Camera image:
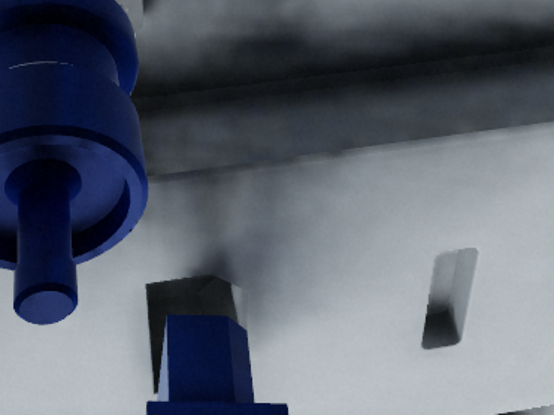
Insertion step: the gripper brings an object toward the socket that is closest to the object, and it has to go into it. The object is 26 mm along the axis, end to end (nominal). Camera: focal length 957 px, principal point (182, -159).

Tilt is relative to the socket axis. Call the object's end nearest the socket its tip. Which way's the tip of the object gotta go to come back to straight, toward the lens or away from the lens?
Toward
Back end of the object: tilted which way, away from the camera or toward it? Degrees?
Toward the camera, 5°
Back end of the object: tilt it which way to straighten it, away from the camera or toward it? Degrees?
Away from the camera, 5°
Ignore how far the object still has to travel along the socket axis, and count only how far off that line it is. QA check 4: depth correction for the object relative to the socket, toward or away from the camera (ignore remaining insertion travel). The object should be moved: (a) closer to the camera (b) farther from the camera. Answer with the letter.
a
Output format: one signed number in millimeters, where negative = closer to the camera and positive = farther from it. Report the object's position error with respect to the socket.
0.6
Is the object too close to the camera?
No.
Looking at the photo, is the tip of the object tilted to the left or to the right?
To the right.
